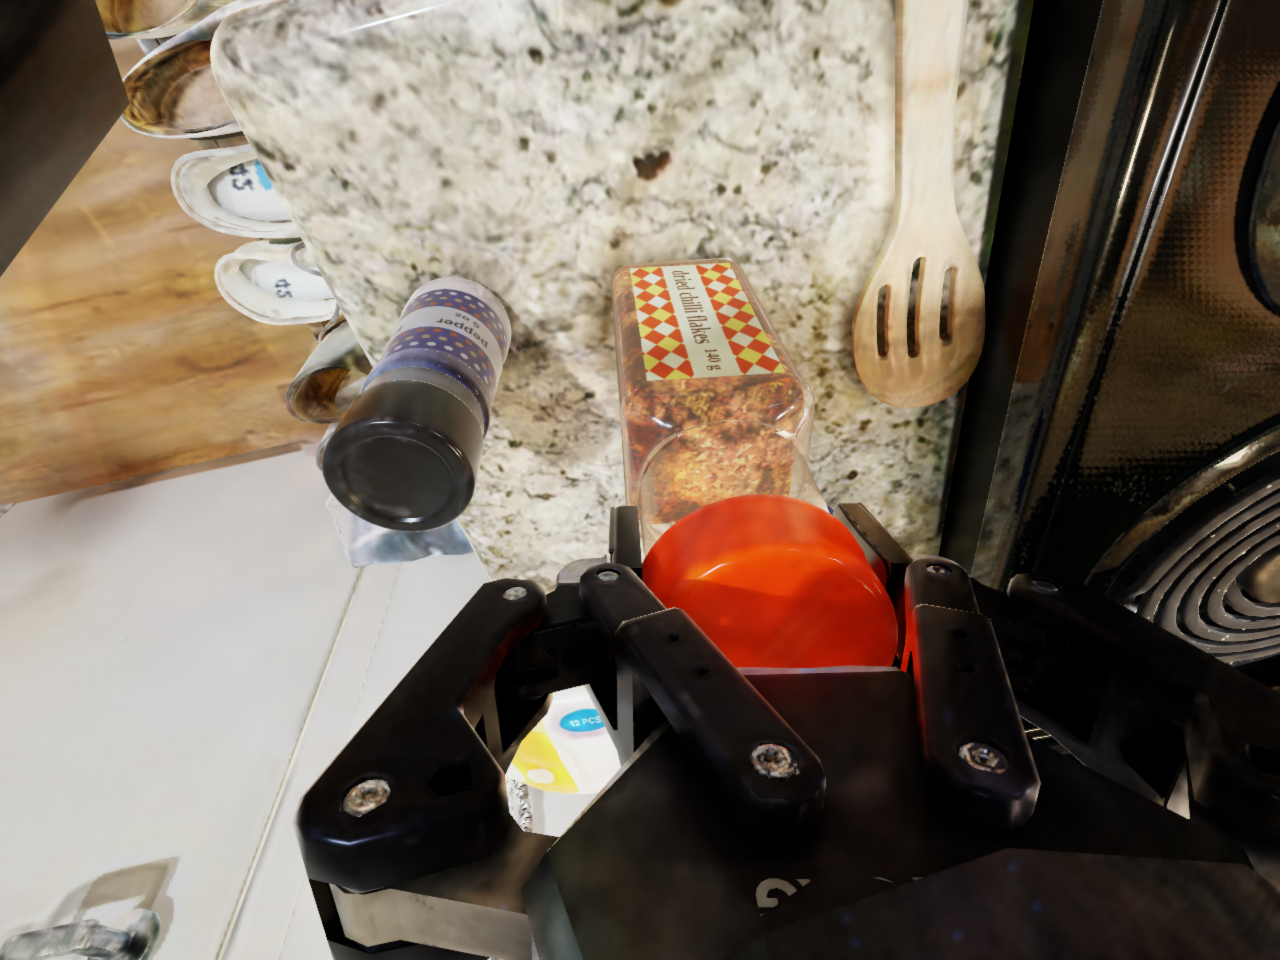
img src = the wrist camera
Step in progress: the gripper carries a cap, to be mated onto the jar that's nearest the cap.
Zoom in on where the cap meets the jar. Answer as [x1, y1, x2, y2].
[530, 390, 920, 780]
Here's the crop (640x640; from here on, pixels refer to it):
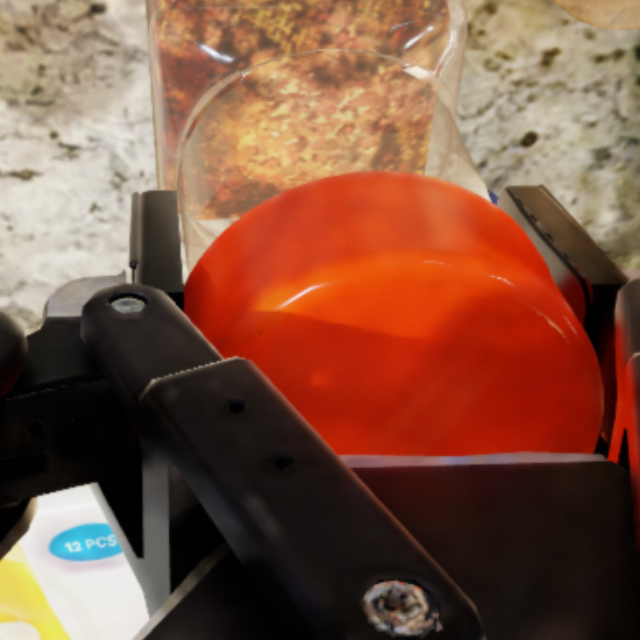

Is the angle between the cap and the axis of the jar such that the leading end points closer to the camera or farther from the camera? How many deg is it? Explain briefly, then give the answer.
If it were straight, the cap would be seen about 52° from end-on
It's seen about 38° from end-on
Its back end leans 52 - 38 = 14° closer to the camera, so its leading end points farther from the camera
=> 14 degrees farther

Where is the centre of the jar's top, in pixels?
(341, 254)

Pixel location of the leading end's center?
(361, 338)

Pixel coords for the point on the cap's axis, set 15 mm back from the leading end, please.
(381, 405)

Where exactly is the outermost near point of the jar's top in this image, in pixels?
(308, 139)

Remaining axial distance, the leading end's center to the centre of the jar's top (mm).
17.6 mm

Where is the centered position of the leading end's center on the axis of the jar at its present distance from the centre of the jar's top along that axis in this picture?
(365, 338)

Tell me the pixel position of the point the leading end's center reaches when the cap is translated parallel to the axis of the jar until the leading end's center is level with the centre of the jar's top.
(337, 254)

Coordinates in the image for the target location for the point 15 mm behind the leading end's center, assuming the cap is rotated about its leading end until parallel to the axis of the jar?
(385, 423)
